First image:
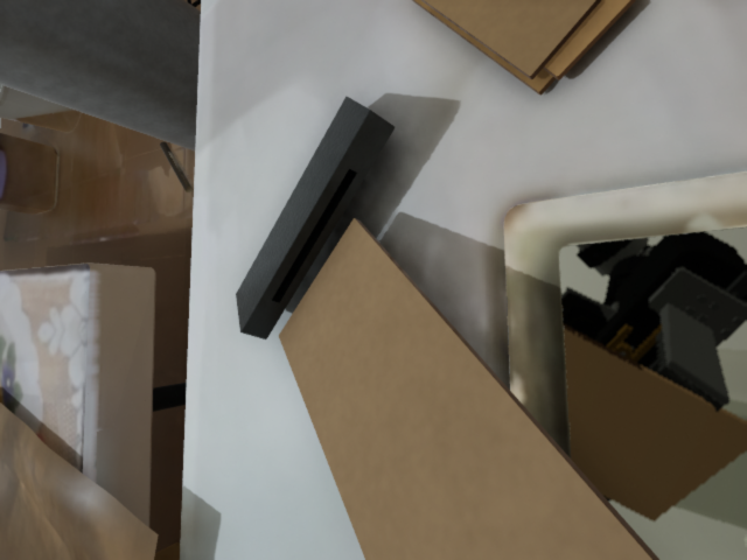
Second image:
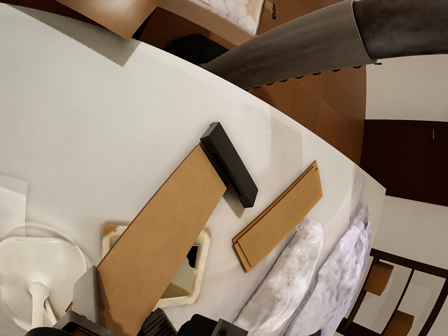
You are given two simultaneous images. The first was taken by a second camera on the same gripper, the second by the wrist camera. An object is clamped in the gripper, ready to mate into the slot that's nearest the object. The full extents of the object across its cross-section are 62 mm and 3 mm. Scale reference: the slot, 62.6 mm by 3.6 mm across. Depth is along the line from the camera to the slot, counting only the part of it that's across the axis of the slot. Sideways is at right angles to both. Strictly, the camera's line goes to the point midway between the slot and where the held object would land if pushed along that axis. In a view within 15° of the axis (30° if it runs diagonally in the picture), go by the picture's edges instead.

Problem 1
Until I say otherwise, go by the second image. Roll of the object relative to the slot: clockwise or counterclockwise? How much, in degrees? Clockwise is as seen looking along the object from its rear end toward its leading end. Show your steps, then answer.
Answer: Across its leading end, its midline runs from [198, 144] to [225, 188]
Matched to the slot, that would run from [197, 144] to [226, 188]
So it's rolled about 1° clockwise
So: clockwise, 1°
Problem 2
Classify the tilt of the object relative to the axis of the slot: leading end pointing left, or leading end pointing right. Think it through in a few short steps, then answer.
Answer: Leading end at [212, 167]
50 mm back along its center line: [188, 201]
If it were straight, that would be at [193, 200]
The difference has a component of 3.9 px left
At about 1.07 px/mm, that's 3.9 / 1.07 = 3.6 mm
Its rear end leans asin(3.6 / 50) = 4° that way, so its leading end points right
So: right
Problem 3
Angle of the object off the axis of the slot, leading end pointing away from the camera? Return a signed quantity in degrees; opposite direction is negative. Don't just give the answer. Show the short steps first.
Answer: If it were straight, the object would be seen about 45° from end-on
It's seen about 51° from end-on
Its rear end leans 51 - 45 = 6° away from the camera, so its leading end points toward the camera
So: -6
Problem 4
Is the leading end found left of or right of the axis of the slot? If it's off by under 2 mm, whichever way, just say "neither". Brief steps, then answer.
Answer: Leading end at [212, 167], slot at [227, 175]
Gap along the axis ≈ 0.7 mm
Pushed straight in, it lands at [212, 167]
Its miss has a component of 17.3 px left
Scale that way ≈ 0.92 px/mm
Offset = 17.3 / 0.92 = 18.8 mm
So: left
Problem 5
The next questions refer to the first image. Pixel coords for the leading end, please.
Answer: [317, 280]
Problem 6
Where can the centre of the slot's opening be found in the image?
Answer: [312, 239]
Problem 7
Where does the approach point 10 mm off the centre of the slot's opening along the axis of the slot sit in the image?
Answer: [317, 250]
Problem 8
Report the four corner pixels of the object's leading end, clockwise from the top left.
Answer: [353, 217], [359, 220], [284, 336], [278, 335]
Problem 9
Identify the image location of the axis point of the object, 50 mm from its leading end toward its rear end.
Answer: [364, 361]
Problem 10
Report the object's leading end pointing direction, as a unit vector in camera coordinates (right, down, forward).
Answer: [-0.41, -0.54, 0.74]
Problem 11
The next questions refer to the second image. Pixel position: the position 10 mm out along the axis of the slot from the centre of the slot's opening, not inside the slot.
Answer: [225, 181]
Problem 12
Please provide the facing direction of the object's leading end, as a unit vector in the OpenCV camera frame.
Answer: [0.42, -0.63, 0.66]
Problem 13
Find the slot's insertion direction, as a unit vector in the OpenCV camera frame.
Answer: [0.32, -0.61, 0.72]
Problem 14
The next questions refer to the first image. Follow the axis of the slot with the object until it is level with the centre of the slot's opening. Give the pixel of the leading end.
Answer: [316, 279]
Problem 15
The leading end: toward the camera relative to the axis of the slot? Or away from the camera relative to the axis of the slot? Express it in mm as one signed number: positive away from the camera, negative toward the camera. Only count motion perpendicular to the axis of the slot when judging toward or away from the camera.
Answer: +18.1
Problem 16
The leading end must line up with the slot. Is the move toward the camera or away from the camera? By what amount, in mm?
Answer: toward, 18.1 mm
